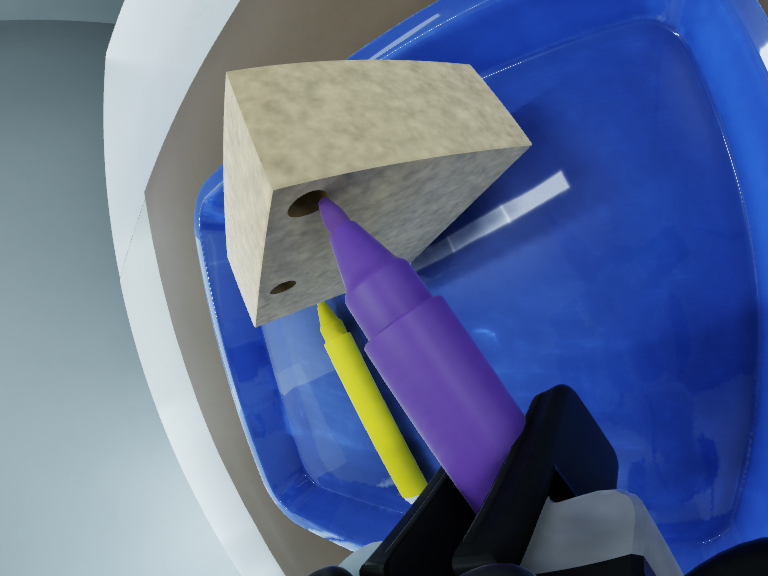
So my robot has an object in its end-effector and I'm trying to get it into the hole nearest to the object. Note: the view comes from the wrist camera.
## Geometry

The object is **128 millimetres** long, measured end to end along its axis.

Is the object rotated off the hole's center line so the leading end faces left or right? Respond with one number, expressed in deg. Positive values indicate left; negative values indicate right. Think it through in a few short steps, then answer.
Leading end at [321, 198]
50 mm back along its center line: [480, 434]
If it were straight, that would be at [446, 448]
The difference has a component of 35.5 px right
At about 6.03 px/mm, that's 35.5 / 6.03 = 5.9 mm
Its back end leans asin(5.9 / 50) = 7° that way, so its leading end points left
So: 7
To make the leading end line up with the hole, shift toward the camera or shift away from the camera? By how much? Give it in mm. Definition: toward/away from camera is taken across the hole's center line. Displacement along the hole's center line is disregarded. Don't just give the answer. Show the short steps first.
Leading end at [321, 198], hole at [309, 204]
Gap along the axis ≈ 0.2 mm
Pushed straight in, it lands at [321, 197]
Its miss has a component of 0.4 px toward the camera
Scale that way ≈ 2.38 px/mm
Offset = 0.4 / 2.38 = 0.2 mm
So: Away, 0.2 mm
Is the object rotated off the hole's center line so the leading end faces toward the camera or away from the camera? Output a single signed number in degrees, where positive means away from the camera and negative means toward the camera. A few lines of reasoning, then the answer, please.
If it were straight, the object would be seen about 63° from end-on
It's seen about 59° from end-on
Its back end leans 63 - 59 = 4° toward the camera, so its leading end points away from the camera
So: 4
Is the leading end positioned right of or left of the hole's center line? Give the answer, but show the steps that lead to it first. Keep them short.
Leading end at [321, 198], hole at [309, 204]
Gap along the axis ≈ 0.2 mm
Pushed straight in, it lands at [321, 197]
Its miss has a component of 13.9 px right
Scale that way ≈ 5.34 px/mm
Offset = 13.9 / 5.34 = 2.6 mm
So: Right
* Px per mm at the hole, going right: 5.3
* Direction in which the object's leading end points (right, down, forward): [-0.54, -0.80, 0.24]
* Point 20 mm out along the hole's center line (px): [354, 299]
